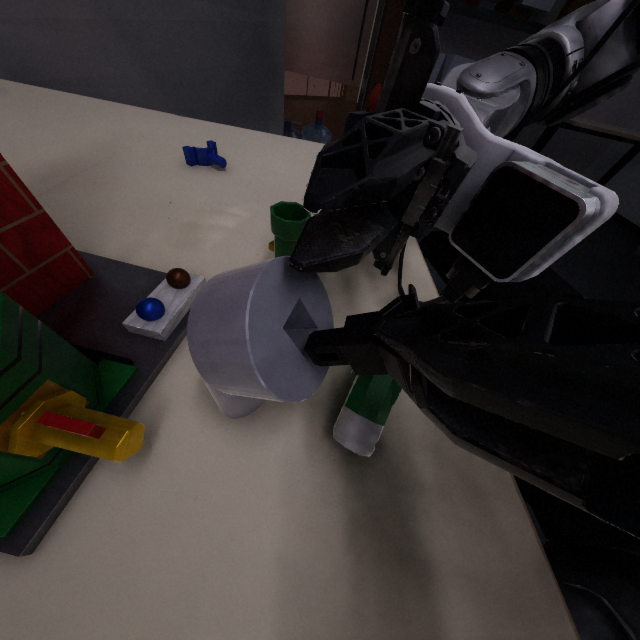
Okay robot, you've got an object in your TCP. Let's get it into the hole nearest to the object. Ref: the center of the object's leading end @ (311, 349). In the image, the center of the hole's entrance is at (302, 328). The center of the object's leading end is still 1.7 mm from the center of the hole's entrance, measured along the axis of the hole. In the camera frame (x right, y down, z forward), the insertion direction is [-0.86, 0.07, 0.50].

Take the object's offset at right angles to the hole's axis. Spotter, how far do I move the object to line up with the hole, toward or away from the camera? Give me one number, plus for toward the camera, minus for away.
+3.9 mm
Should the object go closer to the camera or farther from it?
Closer
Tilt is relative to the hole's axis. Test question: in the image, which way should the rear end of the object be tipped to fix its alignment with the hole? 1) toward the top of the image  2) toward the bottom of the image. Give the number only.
2
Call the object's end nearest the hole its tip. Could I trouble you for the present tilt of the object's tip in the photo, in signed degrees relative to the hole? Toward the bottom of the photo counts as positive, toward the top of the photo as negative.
+4°
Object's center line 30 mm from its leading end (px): (380, 342)
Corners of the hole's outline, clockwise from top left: (299, 297), (317, 328), (305, 358), (282, 327)
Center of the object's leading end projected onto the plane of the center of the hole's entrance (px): (307, 349)
